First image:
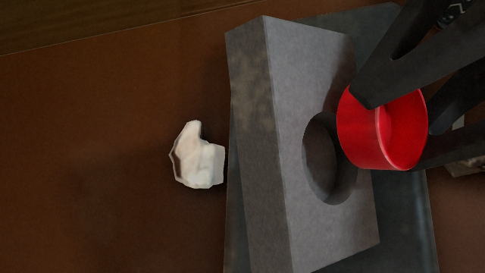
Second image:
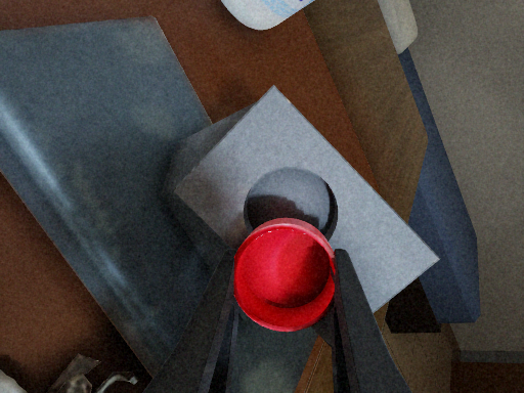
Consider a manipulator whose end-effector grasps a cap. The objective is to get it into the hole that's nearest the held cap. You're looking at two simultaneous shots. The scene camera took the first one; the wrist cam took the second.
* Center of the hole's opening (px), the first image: (331, 157)
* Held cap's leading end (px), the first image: (362, 124)
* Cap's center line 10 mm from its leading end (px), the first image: (388, 122)
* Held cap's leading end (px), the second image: (286, 264)
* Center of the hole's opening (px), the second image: (290, 214)
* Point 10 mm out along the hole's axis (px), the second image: (289, 221)
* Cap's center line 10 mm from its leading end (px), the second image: (285, 273)
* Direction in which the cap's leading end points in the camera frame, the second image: [0.09, -0.08, 0.99]
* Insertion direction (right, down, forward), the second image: [0.09, -0.18, 0.98]
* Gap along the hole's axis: 6 mm
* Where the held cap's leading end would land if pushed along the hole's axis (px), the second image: (286, 257)
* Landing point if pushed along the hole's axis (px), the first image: (347, 127)

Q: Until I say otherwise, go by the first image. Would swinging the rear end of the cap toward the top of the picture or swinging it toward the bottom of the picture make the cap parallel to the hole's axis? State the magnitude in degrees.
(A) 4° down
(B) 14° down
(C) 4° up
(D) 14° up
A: C

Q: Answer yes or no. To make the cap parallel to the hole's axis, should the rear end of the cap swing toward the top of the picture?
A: Yes

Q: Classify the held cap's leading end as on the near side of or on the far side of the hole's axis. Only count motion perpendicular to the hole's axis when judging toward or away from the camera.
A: Far side

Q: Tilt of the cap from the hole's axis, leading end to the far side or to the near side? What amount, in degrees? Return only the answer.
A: 4° to the far side

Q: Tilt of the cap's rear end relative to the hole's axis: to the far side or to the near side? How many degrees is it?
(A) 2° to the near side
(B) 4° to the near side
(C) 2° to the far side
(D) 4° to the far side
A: B

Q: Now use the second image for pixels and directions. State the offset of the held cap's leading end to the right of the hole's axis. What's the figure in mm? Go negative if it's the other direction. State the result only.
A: -1
